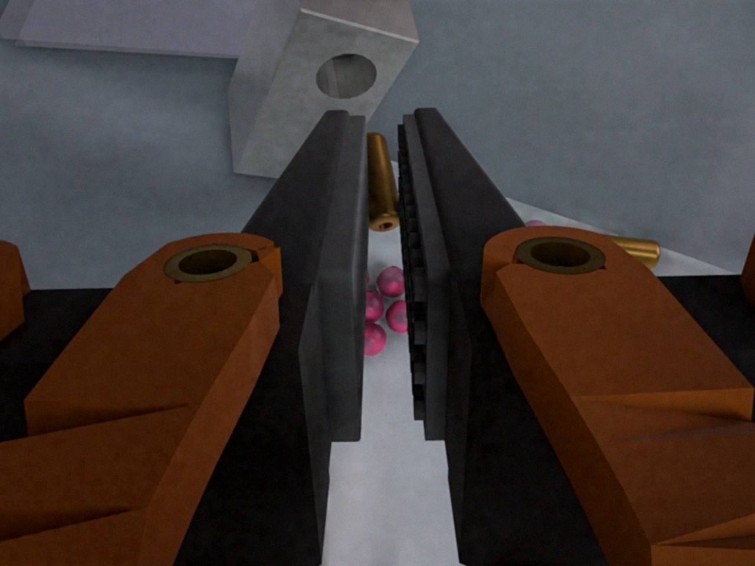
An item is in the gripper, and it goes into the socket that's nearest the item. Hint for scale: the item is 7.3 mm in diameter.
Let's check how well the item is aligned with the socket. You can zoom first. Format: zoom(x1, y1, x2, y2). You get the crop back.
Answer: zoom(230, 30, 520, 320)
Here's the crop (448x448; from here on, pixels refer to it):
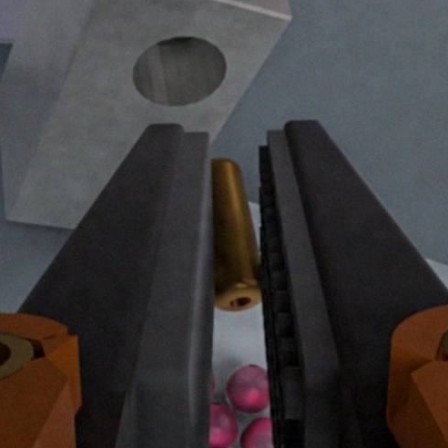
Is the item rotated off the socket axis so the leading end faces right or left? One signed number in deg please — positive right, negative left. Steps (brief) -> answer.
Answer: Leading end at [213, 170]
10 mm back along its center line: [227, 236]
If it were straight, that would be at [225, 233]
The difference has a component of 1.0 px right
At about 7.78 px/mm, that's 1.0 / 7.78 = 0.1 mm
Its rear end leans asin(0.1 / 10) = 1° that way, so its leading end points left
Answer: -1
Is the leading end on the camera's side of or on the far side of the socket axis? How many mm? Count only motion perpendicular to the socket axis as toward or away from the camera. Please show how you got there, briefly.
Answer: Leading end at [213, 170], socket at [179, 72]
Gap along the axis ≈ 15.6 mm
Pushed straight in, it lands at [196, 80]
Its miss has a component of 10.8 px away from the camera
Scale that way ≈ 5.19 px/mm
Offset = 10.8 / 5.19 = 2.1 mm
Answer: 2.1 mm to the far side
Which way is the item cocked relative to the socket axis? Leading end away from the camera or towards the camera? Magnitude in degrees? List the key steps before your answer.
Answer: Leading end at [213, 170]
10 mm back along its center line: [227, 236]
If it were straight, that would be at [225, 233]
The difference has a component of 3.2 px away from the camera
At about 4.32 px/mm, that's 3.2 / 4.32 = 0.7 mm
Its rear end leans asin(0.7 / 10) = 4° that way, so its leading end points towards the camera
Answer: 4° towards
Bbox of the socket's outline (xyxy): [132, 36, 226, 106]
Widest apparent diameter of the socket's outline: 94 px
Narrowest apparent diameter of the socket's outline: 68 px
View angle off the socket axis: 47°
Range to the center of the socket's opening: 13.2 cm
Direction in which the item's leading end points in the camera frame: [-0.18, -0.93, 0.33]
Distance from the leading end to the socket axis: 3.0 mm
